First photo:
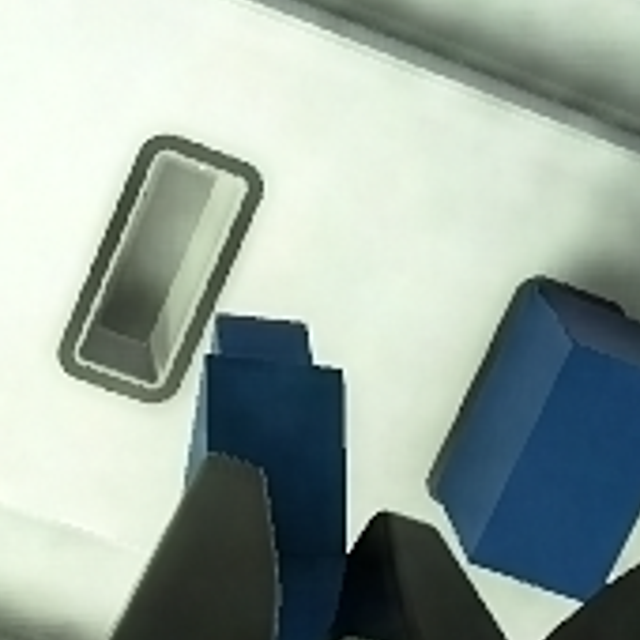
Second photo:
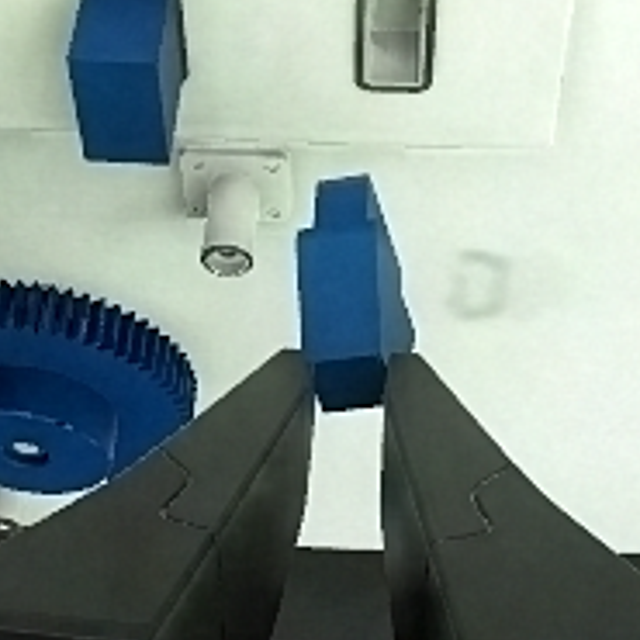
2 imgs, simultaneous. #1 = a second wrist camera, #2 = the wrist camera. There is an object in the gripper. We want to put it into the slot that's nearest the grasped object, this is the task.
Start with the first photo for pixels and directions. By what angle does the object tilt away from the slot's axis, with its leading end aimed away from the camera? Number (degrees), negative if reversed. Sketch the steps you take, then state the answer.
If it were straight, the object would be seen about 23° from end-on
It's seen about 29° from end-on
Its back end leans 29 - 23 = 6° away from the camera, so its leading end points towards the camera
Final answer: -6

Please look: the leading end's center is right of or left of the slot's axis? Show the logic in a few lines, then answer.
Leading end at [243, 425], slot at [159, 271]
Gap along the axis ≈ 33.6 mm
Pushed straight in, it lands at [198, 283]
Its miss has a component of 34.0 px right
Scale that way ≈ 11.62 px/mm
Offset = 34.0 / 11.62 = 2.9 mm
Final answer: Right

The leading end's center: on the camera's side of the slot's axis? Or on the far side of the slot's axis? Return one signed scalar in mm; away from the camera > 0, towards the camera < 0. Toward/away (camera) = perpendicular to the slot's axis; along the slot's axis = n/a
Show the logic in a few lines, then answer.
The first photo: leading end at [243, 425], slot at [159, 271]
The second photo: leading end at [360, 227], slot at [394, 37]
Let g be the gap along the axis, d the offset away from the first photo's camera, and s the offset to the right in the first photo
s ≈ 2.9 mm
In the first photo it looks 12.7 mm out along the axis: 0.32 g + 0.95 d - 0.02 s = 12.7
In the second photo it looks 24.4 mm out along the axis: 0.72 g - 0.55 d + 0.42 s = 24.4
Solving: g = 33.8 mm, d = 2.1 mm
Final answer: 2.1

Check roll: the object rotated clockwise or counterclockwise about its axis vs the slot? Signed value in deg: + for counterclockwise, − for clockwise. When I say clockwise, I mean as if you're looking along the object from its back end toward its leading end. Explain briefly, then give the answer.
Across its leading end, its midline runs from [198, 421] to [287, 430]
Matched to the slot, that would run from [201, 411] to [284, 440]
So it's rolled about 15° counterclockwise
Final answer: 15
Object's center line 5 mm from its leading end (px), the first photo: [247, 458]
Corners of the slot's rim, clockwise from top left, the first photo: [161, 153], [244, 184], [157, 386], [77, 357]
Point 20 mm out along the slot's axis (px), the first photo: [181, 350]
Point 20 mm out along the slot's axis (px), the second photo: [391, 146]
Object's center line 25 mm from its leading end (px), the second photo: [352, 379]
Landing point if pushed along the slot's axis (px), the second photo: [369, 37]
